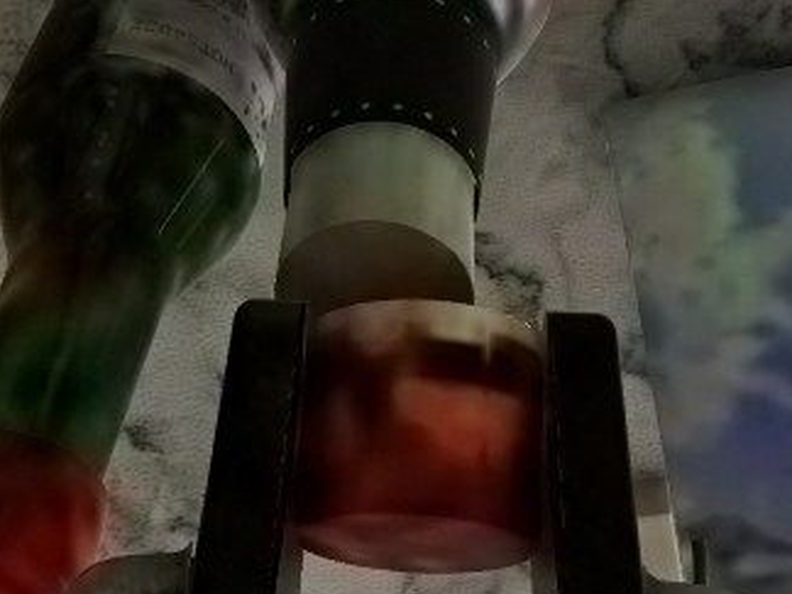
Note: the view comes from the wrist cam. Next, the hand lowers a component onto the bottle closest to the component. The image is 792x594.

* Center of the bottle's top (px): (373, 299)
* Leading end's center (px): (423, 350)
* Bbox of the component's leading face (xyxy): [299, 298, 549, 394]
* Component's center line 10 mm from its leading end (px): (419, 446)
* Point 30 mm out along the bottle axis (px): (356, 526)
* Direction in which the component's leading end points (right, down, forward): [0.07, -0.89, 0.46]
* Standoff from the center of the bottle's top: 7.9 mm
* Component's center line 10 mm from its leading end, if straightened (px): (421, 423)
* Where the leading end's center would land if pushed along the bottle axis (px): (425, 298)

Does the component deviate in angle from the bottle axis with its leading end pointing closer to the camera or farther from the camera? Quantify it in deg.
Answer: 24° closer

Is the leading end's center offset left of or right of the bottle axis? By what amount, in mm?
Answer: 5.4 mm right

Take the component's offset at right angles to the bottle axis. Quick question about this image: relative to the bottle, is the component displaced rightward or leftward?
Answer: It's displaced rightward.

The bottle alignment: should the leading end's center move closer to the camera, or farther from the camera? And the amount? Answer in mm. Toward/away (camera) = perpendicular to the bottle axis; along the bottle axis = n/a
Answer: 0.5 mm farther
